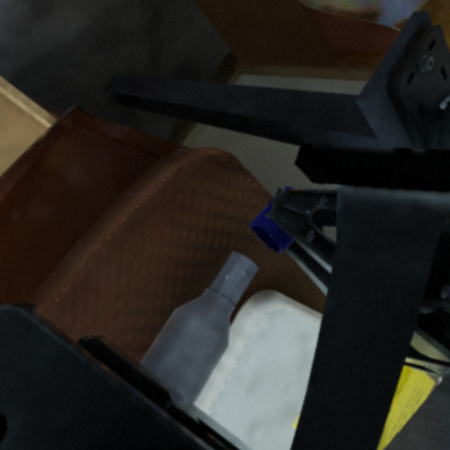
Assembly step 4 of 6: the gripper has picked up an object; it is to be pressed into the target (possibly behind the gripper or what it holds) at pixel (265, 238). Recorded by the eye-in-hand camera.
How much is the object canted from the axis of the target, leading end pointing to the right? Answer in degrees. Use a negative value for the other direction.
-10
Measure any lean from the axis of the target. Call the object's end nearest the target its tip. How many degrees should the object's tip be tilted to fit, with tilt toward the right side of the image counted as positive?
10°
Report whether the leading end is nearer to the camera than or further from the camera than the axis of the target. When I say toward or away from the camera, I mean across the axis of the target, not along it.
further
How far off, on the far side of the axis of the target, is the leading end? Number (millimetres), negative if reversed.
10.4
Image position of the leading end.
(245, 260)
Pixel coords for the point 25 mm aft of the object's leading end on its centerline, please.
(213, 311)
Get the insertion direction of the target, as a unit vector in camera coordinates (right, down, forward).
[0.70, -0.68, 0.25]
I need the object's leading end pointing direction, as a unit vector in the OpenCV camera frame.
[0.55, -0.76, 0.33]
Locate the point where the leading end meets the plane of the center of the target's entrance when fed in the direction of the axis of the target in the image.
(261, 242)
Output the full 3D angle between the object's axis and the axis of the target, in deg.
11
